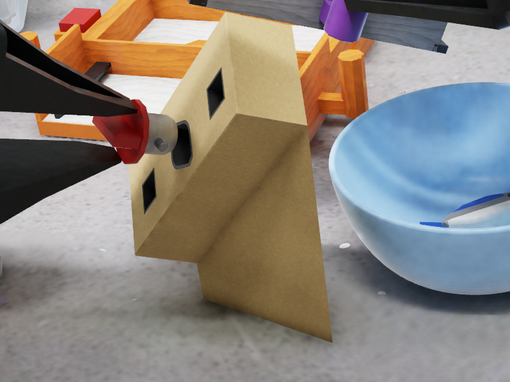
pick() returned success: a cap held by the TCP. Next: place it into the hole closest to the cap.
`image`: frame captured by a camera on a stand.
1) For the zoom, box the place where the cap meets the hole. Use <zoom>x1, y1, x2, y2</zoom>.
<zoom>60, 60, 210, 210</zoom>
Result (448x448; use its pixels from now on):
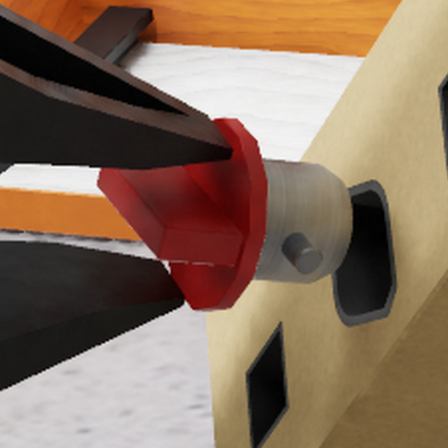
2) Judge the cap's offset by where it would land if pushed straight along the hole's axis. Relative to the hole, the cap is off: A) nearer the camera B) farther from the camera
A
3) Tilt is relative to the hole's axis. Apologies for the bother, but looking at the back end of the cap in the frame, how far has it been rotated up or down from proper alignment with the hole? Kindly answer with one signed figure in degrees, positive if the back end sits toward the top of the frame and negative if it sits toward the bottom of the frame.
-3°
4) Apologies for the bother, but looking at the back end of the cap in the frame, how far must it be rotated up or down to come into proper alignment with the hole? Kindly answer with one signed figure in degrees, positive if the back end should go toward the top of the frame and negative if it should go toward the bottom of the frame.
+3°
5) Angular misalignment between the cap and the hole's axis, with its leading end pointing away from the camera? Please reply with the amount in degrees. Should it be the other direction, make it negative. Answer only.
8
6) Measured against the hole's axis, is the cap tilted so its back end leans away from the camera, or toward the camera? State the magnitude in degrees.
toward, 8 degrees
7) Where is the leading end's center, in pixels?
(329, 225)
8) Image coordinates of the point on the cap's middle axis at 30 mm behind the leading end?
(132, 207)
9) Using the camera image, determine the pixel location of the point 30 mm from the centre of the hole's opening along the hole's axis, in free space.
(156, 221)
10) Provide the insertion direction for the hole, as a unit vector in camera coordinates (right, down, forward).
[0.91, 0.13, 0.40]
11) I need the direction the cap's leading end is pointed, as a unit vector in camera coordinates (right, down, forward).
[0.85, 0.06, 0.52]
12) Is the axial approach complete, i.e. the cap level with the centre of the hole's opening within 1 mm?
no
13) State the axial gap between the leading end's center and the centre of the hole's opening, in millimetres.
6.5 mm
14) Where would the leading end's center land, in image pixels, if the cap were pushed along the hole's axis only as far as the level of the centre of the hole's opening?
(373, 232)
